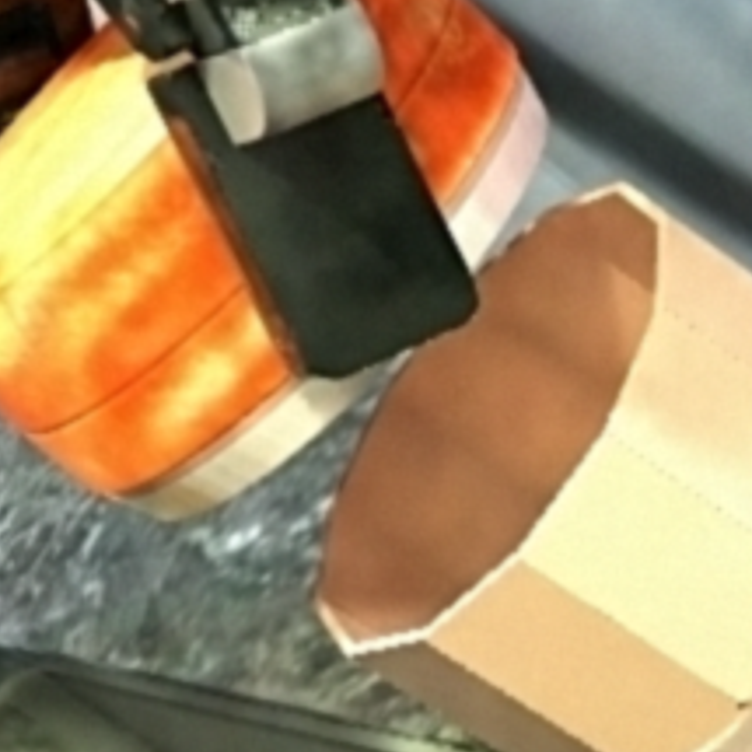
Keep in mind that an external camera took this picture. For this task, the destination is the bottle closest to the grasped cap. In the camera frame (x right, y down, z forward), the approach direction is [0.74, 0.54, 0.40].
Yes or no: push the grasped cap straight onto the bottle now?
No. Swing the grasped cap's rear end 8.8° down in the image and 5.8° closer to the camera, pivoting on its leading end. Move the grasped cap 1 mm down in the image and 7 mm closer to the camera. Then slide it straight on.
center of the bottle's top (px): (487, 412)
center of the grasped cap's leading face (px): (345, 305)
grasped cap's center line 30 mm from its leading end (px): (161, 132)
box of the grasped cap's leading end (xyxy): [146, 96, 550, 522]
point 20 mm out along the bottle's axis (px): (355, 323)
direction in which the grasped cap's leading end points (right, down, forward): [0.68, 0.67, 0.29]
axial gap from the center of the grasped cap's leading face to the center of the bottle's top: 20 mm
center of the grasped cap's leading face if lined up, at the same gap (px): (356, 324)
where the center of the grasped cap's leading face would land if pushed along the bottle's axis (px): (475, 392)
